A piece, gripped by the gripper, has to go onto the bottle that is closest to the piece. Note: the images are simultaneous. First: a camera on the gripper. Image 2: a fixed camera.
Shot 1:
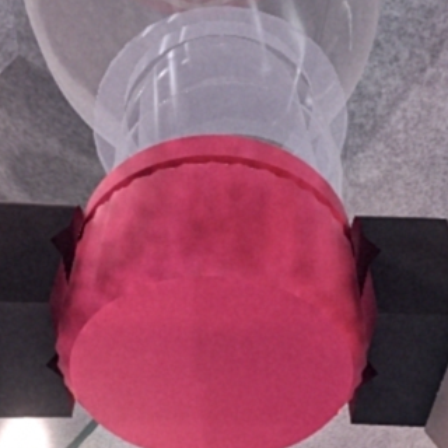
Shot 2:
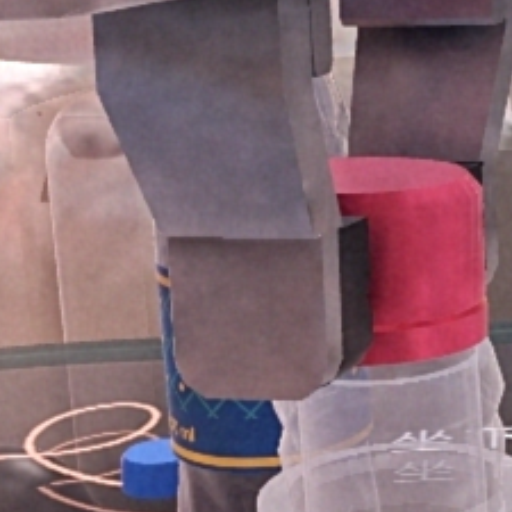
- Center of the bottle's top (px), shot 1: (231, 215)
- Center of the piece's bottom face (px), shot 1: (217, 251)
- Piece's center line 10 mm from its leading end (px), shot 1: (214, 312)
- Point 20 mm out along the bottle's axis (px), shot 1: (246, 348)
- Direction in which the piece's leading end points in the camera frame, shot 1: [-0.02, -0.67, 0.74]
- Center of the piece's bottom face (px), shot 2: (357, 335)
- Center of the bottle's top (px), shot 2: (385, 351)
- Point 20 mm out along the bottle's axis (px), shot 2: (373, 186)
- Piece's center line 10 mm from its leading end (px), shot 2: (355, 252)
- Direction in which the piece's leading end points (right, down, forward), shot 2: [0.02, 0.99, 0.11]
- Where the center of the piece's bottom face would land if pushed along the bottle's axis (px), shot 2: (358, 346)
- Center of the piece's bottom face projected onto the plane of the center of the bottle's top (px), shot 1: (216, 243)

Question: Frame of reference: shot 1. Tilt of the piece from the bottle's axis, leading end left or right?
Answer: Right

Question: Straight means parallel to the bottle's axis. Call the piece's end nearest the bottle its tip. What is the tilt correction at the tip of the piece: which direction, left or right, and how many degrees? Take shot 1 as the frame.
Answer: Left, 4.4°

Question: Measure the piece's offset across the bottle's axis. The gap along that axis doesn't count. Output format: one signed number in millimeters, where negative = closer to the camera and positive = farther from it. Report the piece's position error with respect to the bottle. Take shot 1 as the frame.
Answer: 3.9

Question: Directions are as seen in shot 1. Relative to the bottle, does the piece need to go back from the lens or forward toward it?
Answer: Forward toward the lens, 3.9 mm.

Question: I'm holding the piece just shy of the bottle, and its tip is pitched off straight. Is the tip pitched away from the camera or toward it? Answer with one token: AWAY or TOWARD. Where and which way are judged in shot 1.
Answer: AWAY

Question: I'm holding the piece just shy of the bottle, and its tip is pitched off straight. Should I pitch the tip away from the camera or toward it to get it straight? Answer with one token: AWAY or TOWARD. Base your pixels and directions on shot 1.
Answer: TOWARD

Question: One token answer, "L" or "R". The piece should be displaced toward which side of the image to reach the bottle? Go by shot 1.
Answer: R

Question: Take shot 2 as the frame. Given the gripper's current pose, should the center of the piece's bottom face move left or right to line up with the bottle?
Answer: Right

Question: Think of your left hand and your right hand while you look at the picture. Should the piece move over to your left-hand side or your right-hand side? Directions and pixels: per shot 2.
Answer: It should move over to the right-hand side.
